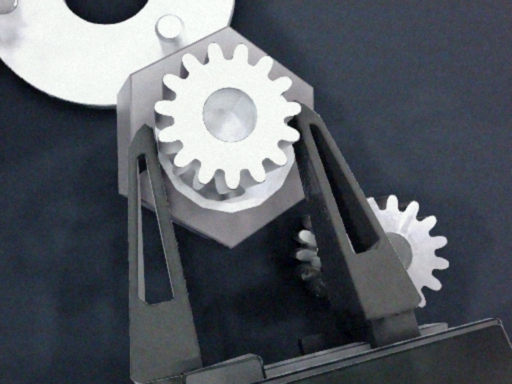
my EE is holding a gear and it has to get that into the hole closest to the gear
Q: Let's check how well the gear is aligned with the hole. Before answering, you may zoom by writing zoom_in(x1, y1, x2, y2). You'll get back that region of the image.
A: zoom_in(90, 0, 370, 280)
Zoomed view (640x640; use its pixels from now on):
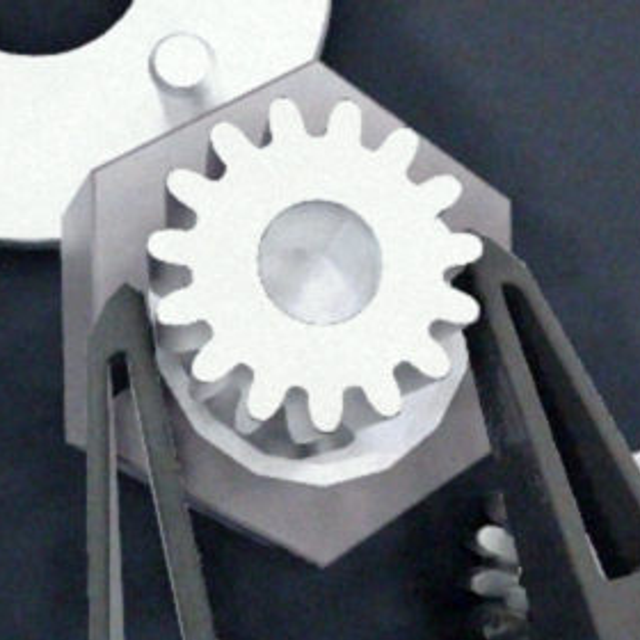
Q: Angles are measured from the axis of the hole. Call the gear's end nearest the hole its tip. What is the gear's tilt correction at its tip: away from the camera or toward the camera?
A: The tip needs 10° toward the camera.
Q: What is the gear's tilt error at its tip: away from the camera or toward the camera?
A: The tip is off by 10° away from the camera.
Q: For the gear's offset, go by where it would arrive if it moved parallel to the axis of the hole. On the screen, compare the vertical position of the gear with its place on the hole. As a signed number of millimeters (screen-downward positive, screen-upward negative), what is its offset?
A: -3 mm
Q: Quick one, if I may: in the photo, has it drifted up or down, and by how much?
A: Up, 3 mm
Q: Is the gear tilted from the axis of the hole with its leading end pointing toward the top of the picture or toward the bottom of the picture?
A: Down
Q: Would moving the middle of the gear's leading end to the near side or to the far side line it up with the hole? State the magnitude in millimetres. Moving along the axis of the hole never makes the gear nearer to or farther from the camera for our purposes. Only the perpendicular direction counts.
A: Far side, 6 mm
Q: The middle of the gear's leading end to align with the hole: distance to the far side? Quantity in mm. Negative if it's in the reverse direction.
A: 6
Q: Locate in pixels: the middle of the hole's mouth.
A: (320, 314)
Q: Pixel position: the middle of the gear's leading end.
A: (296, 300)
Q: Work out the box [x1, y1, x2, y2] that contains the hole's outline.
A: [170, 163, 452, 463]
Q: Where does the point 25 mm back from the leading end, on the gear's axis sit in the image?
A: (320, 263)
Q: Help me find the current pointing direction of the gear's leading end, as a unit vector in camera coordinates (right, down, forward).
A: [-0.19, 0.05, 0.98]
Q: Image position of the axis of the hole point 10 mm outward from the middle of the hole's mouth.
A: (344, 308)
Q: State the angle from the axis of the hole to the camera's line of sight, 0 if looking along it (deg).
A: 20°
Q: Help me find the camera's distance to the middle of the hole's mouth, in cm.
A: 16.3 cm
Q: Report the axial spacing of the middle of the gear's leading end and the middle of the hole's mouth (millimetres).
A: 7 mm
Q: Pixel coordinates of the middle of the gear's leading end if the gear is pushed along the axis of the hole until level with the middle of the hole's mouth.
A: (282, 304)
